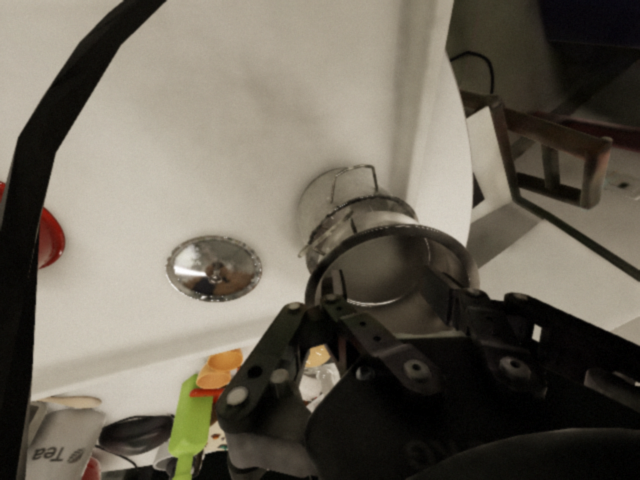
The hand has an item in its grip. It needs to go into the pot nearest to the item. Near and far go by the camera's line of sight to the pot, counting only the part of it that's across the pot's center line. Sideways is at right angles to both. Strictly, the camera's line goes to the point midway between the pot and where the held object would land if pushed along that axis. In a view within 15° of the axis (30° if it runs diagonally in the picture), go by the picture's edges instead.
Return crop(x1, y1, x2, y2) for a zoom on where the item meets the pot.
crop(250, 140, 480, 370)
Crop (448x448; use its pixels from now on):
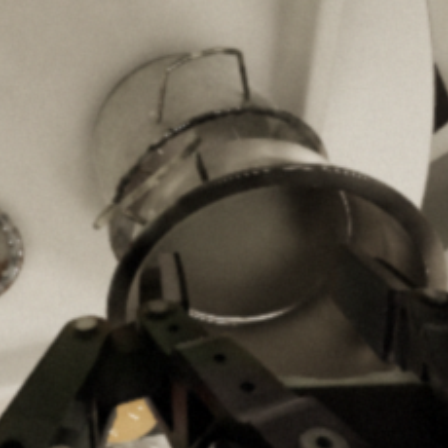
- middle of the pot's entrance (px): (223, 214)
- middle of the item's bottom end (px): (243, 239)
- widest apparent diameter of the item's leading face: 219 px
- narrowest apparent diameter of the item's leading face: 180 px
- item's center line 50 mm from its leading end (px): (278, 332)
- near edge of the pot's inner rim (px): (176, 136)
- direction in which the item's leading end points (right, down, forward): [0.00, -0.45, 0.89]
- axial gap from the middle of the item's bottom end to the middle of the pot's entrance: 17.0 mm
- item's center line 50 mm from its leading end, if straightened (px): (309, 348)
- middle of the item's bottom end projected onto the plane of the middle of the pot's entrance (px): (226, 212)
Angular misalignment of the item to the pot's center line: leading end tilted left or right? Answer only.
right
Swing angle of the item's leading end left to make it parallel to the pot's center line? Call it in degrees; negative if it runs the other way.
6
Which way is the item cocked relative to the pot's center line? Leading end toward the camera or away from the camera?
away
